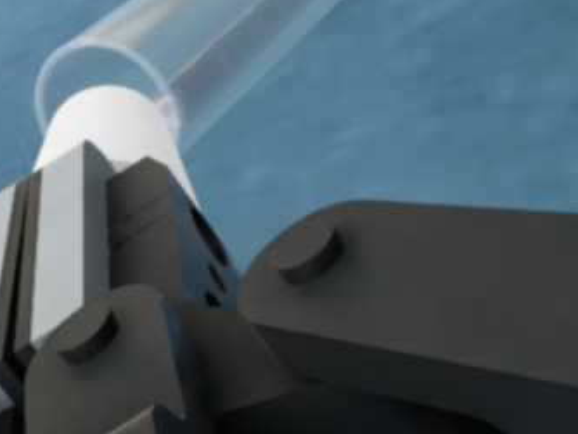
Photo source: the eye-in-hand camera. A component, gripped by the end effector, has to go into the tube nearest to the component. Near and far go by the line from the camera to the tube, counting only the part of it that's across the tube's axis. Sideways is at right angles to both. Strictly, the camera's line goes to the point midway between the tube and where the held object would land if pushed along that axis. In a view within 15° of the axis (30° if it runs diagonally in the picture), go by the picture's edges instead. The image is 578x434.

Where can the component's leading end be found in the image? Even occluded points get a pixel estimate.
(108, 139)
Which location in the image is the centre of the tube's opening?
(104, 115)
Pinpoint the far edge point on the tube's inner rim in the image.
(60, 152)
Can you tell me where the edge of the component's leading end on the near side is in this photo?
(149, 96)
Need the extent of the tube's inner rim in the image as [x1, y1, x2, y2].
[42, 48, 169, 182]
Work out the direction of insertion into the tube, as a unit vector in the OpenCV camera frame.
[0.46, -0.30, 0.84]
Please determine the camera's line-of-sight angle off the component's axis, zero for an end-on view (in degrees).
26
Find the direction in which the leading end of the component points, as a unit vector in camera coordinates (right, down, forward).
[-0.01, -0.34, 0.94]
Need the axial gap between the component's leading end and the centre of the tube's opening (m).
0.0058
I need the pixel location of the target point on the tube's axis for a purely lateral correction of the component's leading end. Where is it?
(83, 133)
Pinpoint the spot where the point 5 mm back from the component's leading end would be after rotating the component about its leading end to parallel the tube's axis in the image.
(89, 155)
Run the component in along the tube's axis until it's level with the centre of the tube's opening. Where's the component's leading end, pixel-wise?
(129, 121)
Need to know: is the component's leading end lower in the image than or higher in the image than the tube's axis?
lower
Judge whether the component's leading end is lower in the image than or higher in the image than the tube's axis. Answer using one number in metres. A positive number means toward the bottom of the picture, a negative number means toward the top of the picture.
0.0026
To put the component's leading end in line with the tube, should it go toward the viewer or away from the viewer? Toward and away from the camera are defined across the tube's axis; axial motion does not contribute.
away
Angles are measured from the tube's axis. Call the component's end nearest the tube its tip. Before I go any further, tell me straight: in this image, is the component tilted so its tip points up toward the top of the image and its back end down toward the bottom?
Yes
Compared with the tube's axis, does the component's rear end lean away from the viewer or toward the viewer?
toward
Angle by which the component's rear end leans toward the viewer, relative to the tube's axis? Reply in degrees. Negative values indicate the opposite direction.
20
